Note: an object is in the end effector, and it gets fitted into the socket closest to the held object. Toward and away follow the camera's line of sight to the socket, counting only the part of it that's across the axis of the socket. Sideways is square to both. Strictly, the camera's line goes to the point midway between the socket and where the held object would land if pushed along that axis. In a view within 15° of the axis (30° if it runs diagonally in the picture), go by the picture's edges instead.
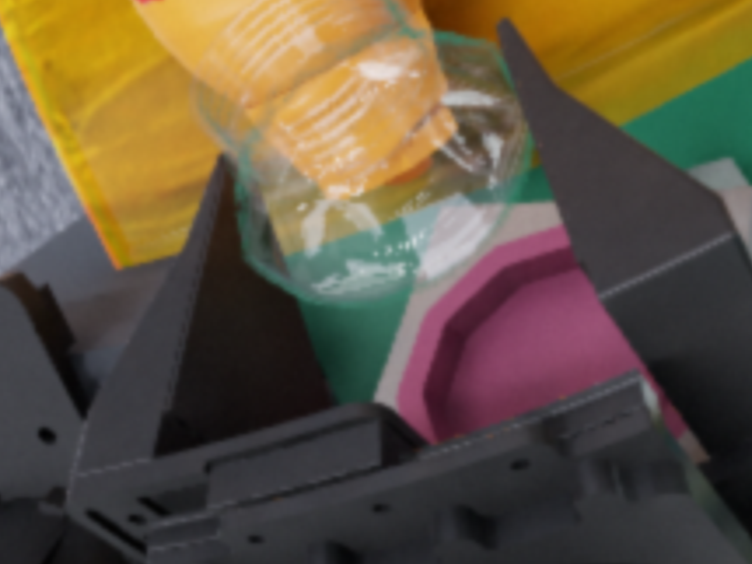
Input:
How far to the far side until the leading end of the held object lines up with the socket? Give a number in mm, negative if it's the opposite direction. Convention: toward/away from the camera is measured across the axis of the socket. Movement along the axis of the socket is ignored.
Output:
-13.6
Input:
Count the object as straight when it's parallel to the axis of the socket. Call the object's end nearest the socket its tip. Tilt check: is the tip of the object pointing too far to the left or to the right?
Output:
left
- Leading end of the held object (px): (396, 181)
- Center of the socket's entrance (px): (546, 364)
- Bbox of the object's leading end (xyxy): [269, 70, 536, 310]
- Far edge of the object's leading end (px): (332, 118)
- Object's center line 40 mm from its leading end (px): (293, 52)
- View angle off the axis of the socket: 34.2 deg
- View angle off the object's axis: 47.9 deg
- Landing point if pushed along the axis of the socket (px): (531, 317)
